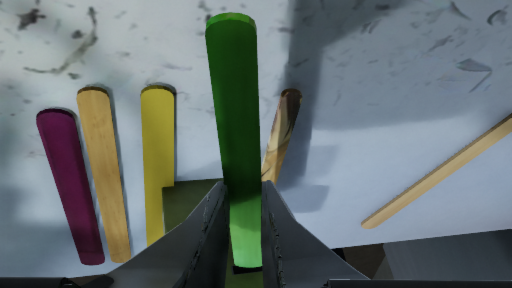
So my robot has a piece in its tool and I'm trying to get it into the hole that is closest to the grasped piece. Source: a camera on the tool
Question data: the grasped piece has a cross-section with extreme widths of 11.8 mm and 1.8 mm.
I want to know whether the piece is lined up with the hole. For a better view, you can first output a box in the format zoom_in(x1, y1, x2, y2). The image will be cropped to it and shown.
zoom_in(200, 188, 300, 288)
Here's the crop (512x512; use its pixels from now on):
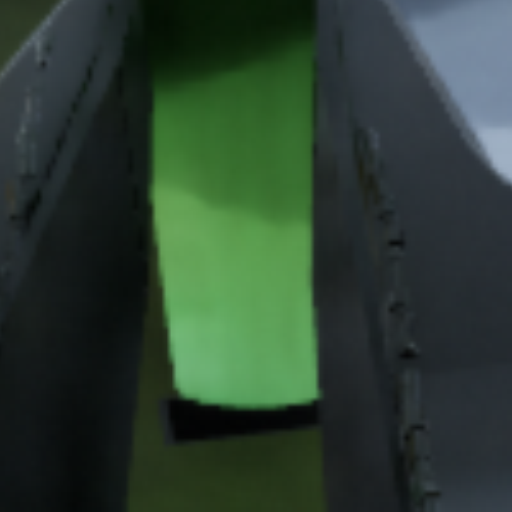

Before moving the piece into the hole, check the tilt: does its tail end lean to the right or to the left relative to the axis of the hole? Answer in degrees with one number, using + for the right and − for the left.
-7

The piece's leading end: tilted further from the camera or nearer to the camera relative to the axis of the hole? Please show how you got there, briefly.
Leading end at (254, 396)
50 mm back along its center line: (234, 130)
If it were straight, that would be at (356, 70)
The difference has a component of 87.5 px nearer to the camera
At about 13.63 px/mm, that's 87.5 / 13.63 = 6.4 mm
Its tail end leans asin(6.4 / 50) = 7° that way, so its leading end points further from the camera
Answer: further

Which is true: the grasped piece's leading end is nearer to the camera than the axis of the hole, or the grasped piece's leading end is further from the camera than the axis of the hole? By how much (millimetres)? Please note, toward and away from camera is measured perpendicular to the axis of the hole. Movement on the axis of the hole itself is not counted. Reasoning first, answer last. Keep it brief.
Leading end at (254, 396), hole at (253, 411)
Gap along the axis ≈ 3.8 mm
Pushed straight in, it lands at (248, 415)
Its miss has a component of 5.6 px nearer to the camera
Scale that way ≈ 11.66 px/mm
Offset = 5.6 / 11.66 = 0.5 mm
Answer: nearer, 0.5 mm

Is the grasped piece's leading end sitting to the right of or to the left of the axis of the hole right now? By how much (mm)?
left, 0.3 mm

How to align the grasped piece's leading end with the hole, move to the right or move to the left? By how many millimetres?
right, 0.3 mm

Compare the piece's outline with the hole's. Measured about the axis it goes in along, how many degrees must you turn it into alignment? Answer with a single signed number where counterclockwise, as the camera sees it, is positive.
+10 degrees

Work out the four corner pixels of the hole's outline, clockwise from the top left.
(166, 399), (332, 381), (340, 423), (173, 443)

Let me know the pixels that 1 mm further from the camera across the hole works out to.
11.6
